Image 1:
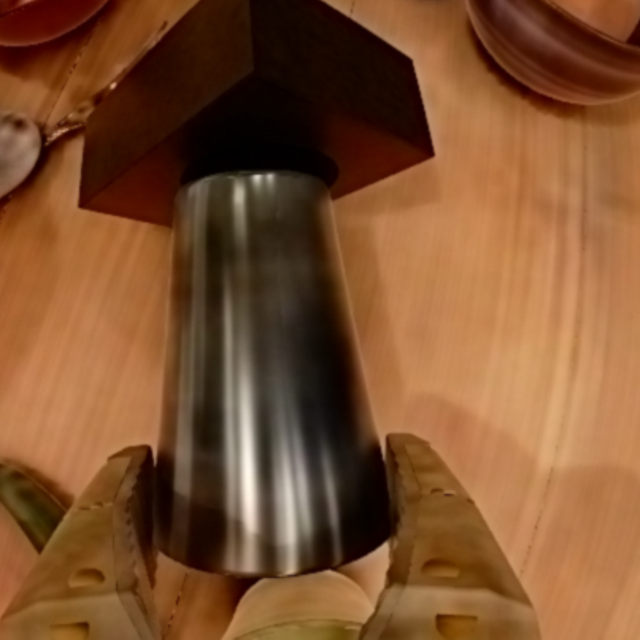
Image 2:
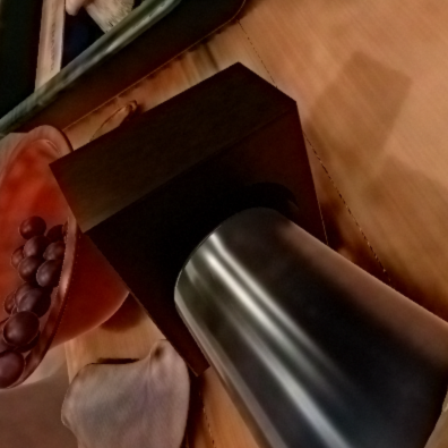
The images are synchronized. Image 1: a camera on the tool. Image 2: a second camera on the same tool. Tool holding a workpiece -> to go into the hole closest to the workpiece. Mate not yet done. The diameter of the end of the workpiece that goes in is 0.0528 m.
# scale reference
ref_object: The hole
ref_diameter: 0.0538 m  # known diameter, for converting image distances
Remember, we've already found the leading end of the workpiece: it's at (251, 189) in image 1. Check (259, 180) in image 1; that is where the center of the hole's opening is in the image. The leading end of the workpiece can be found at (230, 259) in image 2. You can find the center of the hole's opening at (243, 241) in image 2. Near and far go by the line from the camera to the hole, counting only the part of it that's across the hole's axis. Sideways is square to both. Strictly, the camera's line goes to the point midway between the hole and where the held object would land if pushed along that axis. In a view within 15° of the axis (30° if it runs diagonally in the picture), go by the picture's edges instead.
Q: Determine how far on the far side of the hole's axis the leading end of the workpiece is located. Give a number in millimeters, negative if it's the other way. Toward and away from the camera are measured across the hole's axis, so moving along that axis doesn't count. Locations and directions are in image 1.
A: -10.0
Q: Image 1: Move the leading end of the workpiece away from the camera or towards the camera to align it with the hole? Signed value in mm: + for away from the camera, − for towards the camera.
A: 10.0
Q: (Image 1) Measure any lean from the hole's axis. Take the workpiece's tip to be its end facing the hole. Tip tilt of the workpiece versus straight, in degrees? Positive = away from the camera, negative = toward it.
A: -7.4°
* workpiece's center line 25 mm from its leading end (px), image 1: (255, 268)
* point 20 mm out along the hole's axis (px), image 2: (272, 275)
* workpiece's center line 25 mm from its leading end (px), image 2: (274, 306)
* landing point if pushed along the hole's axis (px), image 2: (220, 247)
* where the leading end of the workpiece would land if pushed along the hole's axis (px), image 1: (250, 168)
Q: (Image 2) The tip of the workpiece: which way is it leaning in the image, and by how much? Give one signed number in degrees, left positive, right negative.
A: 3.9°
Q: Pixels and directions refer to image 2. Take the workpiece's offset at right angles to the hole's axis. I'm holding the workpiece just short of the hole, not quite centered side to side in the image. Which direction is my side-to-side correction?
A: Rightward.
